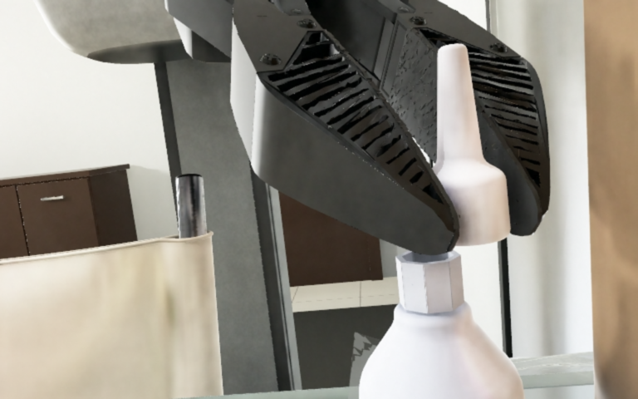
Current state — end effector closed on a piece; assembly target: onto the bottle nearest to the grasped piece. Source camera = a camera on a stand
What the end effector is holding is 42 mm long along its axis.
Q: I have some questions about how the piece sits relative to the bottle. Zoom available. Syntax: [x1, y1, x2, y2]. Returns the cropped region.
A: [310, 0, 630, 320]
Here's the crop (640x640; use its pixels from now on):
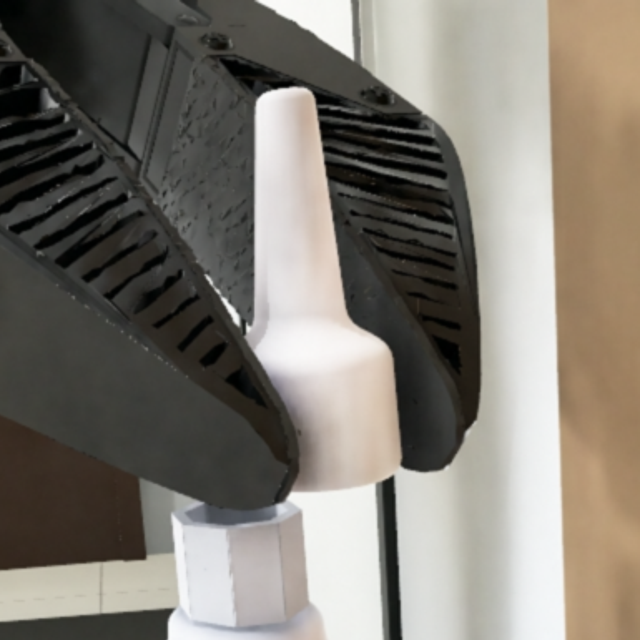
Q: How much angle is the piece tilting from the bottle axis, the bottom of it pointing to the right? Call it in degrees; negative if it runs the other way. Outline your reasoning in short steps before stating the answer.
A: Bottom at (310, 474)
30 mm back along its center line: (292, 206)
If it were straight, that would be at (290, 206)
The difference has a component of 1.4 px to the right
At about 9.5 px/mm, that's 1.4 / 9.5 = 0.1 mm
Its tail end leans asin(0.1 / 30) = 0° that way
Answer: 0
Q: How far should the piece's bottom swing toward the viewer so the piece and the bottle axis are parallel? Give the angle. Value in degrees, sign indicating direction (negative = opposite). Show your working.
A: If it were straight, the piece would be seen about 77° from end-on
It's seen about 76° from end-on
Its tail end leans 77 - 76 = 1° toward the viewer, so its bottom points away from the viewer
Answer: 1
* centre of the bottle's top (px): (235, 511)
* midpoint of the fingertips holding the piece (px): (368, 467)
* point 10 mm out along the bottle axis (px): (227, 426)
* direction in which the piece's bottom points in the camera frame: [0.11, 0.98, 0.14]
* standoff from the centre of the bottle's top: 3.8 mm
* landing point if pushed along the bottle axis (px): (313, 506)
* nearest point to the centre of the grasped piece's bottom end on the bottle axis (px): (232, 479)
